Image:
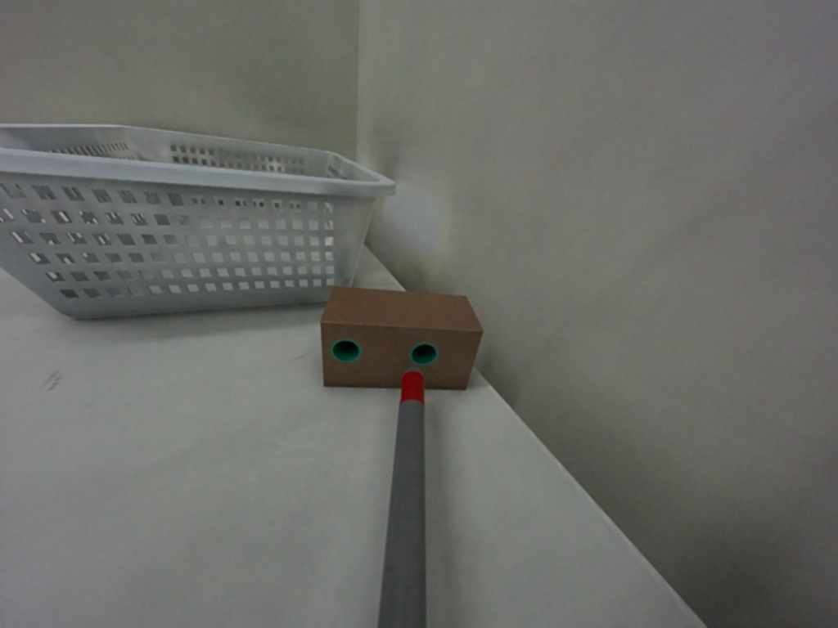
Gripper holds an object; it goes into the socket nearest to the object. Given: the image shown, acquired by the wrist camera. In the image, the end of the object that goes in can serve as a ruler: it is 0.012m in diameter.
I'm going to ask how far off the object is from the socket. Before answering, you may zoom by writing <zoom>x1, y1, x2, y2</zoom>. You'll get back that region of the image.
<zoom>340, 310, 460, 430</zoom>
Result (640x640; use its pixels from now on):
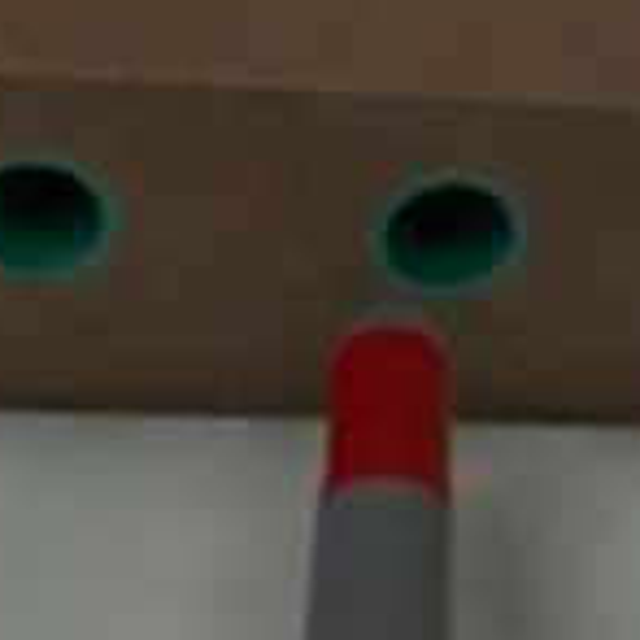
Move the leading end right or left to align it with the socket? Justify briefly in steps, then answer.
Leading end at [393, 328], socket at [449, 236]
Gap along the axis ≈ 14.3 mm
Pushed straight in, it lands at [383, 237]
Its miss has a component of 65.8 px left
Scale that way ≈ 9.18 px/mm
Offset = 65.8 / 9.18 = 7.2 mm
Answer: Right
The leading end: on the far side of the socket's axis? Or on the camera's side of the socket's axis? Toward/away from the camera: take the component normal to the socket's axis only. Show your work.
Leading end at [393, 328], socket at [449, 236]
Gap along the axis ≈ 14.3 mm
Pushed straight in, it lands at [383, 237]
Its miss has a component of 8.4 px towards the camera
Scale that way ≈ 7.15 px/mm
Offset = 8.4 / 7.15 = 1.2 mm
Answer: Camera's side
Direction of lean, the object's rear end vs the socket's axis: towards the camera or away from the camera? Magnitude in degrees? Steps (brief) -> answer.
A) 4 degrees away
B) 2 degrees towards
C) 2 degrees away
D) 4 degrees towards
If it were straight, the object would be seen about 43° from end-on
It's seen about 39° from end-on
Its rear end leans 43 - 39 = 4° towards the camera, so its leading end points away from the camera
Answer: D
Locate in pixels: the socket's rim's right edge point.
[513, 227]
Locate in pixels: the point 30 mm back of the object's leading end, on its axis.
[382, 558]
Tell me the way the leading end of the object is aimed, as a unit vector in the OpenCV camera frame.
[0.01, -0.46, 0.89]
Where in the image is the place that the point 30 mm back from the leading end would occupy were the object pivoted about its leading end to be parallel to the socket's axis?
[420, 573]
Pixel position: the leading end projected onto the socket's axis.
[464, 326]
